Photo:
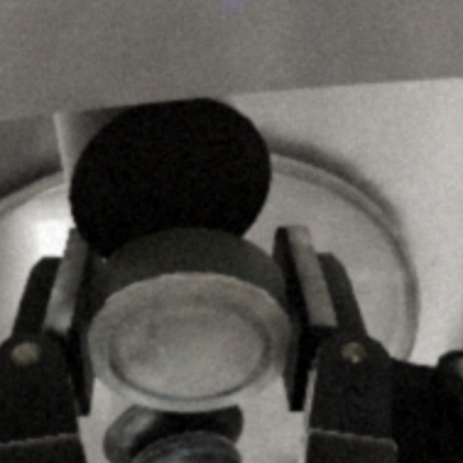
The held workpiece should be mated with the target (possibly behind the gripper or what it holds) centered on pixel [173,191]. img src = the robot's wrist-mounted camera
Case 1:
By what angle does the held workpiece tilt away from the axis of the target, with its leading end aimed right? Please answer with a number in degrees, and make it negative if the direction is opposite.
13
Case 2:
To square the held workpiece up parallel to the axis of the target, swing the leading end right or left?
Left
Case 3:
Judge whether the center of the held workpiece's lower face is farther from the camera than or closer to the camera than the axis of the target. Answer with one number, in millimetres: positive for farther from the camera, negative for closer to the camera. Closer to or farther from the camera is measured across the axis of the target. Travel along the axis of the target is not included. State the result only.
21.4
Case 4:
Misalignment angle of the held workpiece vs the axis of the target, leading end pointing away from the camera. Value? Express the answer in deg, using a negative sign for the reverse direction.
0
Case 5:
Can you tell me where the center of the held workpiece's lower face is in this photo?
(188, 303)
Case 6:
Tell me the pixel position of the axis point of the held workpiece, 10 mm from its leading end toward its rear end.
(189, 341)
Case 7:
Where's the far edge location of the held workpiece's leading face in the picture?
(212, 362)
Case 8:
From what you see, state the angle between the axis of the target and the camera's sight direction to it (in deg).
35°
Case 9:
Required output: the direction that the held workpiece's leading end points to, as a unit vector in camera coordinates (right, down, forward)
[-0.02, -0.63, 0.78]
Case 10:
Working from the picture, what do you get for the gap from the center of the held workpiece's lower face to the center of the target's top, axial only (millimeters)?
8.5 mm
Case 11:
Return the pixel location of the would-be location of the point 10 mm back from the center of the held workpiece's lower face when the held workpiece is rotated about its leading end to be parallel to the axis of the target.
(201, 338)
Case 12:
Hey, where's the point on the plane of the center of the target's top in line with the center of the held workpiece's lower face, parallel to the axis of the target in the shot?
(178, 277)
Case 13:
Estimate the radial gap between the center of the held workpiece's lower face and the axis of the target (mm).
22.1 mm
